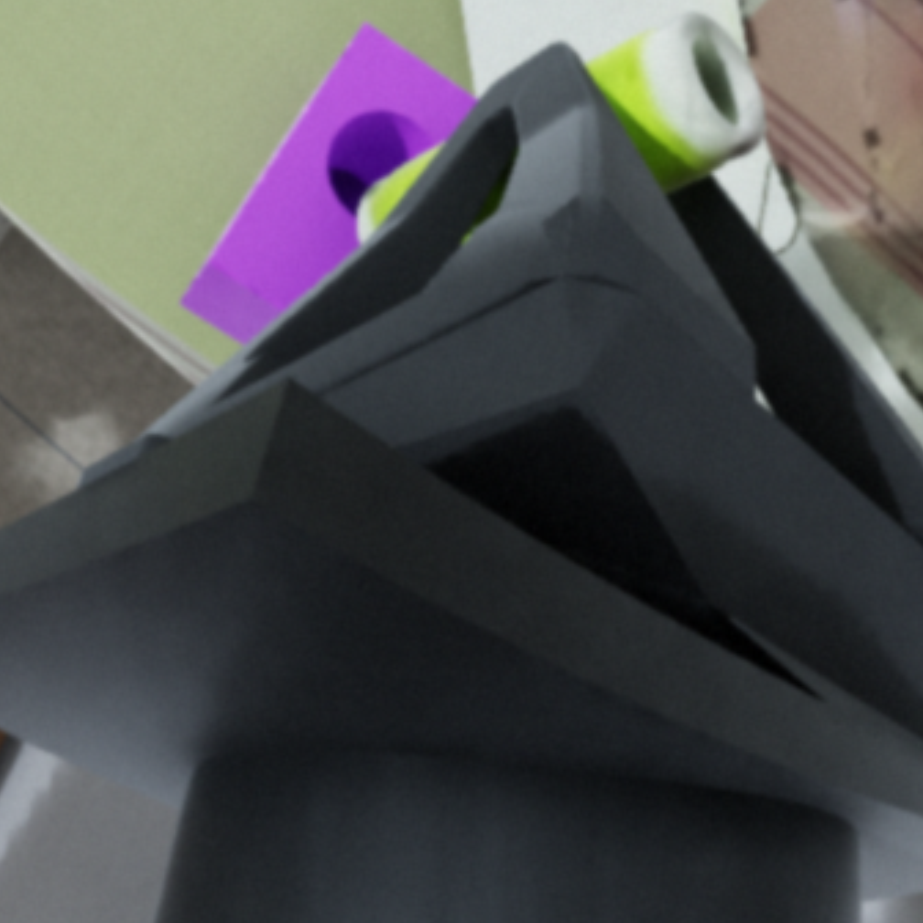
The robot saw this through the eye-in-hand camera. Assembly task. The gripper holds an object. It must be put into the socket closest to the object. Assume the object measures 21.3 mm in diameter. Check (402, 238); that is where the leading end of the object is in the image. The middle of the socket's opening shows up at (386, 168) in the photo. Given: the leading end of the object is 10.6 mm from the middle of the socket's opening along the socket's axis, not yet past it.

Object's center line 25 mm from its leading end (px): (507, 186)
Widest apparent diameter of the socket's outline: 122 px
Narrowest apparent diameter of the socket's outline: 111 px
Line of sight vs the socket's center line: 23.7°
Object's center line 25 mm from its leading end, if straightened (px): (455, 203)
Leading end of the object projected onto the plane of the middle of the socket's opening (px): (383, 250)

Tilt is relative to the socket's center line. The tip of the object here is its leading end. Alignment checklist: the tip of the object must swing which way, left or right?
right

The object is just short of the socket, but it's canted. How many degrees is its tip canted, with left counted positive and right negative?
+21.6°

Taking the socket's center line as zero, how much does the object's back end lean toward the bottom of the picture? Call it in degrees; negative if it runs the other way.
-9.8

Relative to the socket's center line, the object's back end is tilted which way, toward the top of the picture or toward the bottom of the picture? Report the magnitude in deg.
9.8° up

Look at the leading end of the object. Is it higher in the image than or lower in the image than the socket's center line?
Lower

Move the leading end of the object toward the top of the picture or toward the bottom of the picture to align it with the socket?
Up
